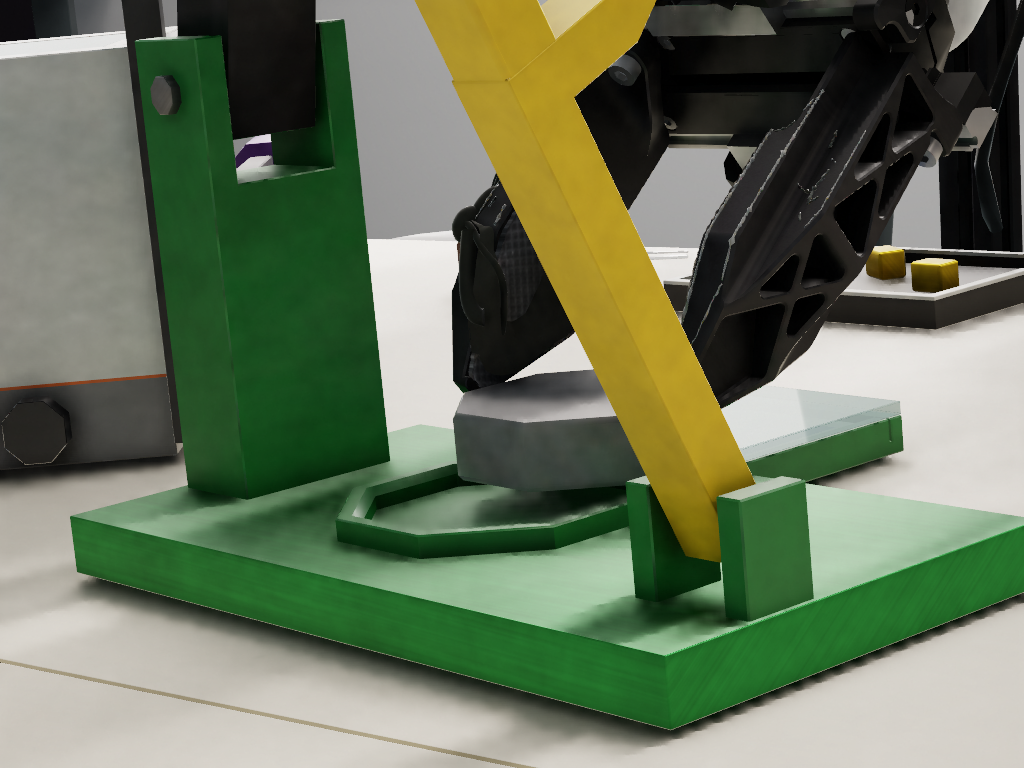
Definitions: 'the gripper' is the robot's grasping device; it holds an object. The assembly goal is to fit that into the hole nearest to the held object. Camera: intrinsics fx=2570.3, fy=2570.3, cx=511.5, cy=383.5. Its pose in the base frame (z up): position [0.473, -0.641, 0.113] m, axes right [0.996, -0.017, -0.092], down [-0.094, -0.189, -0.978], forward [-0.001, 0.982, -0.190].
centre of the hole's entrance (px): (498, 491)
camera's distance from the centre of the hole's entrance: 44.6 cm
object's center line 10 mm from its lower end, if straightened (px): (582, 404)
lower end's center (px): (587, 459)
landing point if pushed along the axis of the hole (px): (588, 473)

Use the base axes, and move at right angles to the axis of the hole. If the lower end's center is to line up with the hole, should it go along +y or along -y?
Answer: -y

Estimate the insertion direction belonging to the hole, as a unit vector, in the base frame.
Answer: [0.00, 0.00, -1.00]
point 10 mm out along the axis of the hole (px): (493, 435)

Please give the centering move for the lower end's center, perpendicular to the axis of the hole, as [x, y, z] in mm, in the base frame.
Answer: [-16.0, -7.0, 0.0]

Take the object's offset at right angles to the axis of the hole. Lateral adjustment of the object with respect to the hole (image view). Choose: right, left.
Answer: Left

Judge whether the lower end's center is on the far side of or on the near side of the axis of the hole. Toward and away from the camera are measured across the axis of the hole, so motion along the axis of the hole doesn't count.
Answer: far side

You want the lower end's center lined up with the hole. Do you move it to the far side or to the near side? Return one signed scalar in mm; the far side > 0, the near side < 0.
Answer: -7
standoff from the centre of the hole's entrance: 3 mm

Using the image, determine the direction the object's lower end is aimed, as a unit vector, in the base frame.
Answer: [0.00, 0.00, -1.00]
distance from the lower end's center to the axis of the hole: 17 mm
